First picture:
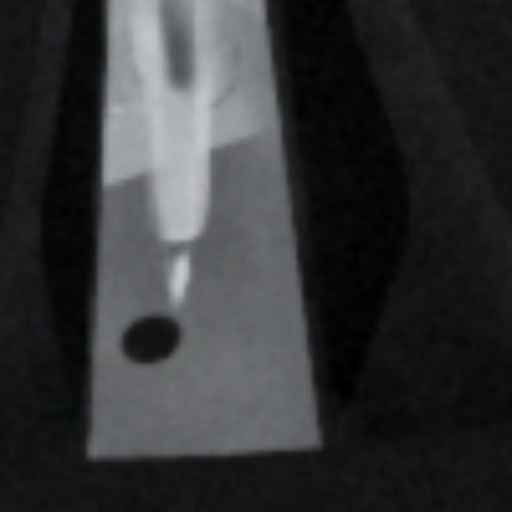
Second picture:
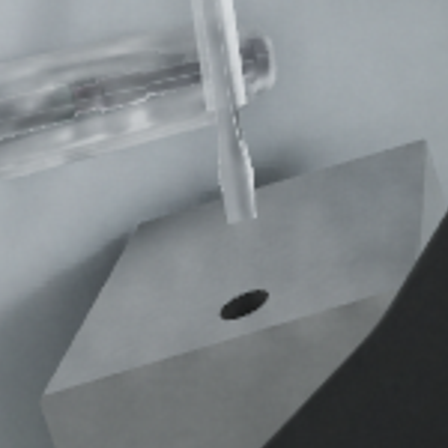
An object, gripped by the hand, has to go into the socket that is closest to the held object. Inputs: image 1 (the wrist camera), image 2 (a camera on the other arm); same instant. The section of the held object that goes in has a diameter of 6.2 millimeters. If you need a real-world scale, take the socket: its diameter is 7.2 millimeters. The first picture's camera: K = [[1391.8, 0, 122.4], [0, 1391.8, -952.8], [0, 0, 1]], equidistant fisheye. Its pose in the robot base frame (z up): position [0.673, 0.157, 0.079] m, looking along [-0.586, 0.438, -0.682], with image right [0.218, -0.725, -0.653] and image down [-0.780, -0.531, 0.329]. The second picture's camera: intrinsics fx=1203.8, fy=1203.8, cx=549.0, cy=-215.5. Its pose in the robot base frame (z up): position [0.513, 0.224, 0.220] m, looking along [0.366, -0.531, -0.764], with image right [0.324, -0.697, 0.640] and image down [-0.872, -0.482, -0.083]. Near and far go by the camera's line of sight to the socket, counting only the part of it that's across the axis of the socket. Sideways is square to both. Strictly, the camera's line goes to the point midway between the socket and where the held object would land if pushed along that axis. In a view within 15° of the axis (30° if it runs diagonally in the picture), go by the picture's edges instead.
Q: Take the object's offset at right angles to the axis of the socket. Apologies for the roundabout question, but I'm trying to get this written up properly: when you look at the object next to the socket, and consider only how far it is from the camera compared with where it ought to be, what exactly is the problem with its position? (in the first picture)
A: It's too close to the camera
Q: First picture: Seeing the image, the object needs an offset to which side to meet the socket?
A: The left
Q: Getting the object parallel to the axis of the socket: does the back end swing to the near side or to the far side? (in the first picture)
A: Far side
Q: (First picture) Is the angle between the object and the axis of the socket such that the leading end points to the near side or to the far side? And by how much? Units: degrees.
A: Far side, 11.2°
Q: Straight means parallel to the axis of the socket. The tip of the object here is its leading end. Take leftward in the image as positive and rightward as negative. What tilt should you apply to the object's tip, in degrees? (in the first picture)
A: -16.6°
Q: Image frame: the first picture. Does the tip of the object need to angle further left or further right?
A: Further right
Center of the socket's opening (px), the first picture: (150, 339)
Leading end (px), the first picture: (176, 295)
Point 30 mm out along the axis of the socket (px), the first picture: (46, 212)
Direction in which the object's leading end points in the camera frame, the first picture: [0.02, 0.99, 0.14]
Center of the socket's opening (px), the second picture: (244, 304)
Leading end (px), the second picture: (242, 220)
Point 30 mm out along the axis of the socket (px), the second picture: (182, 114)
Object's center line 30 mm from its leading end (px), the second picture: (214, 21)
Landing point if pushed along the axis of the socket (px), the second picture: (261, 279)
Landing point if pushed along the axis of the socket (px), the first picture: (205, 332)
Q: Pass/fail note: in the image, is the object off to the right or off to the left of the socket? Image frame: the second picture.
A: Off to the right
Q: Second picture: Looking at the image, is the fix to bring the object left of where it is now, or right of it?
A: The fix is to bring it left.
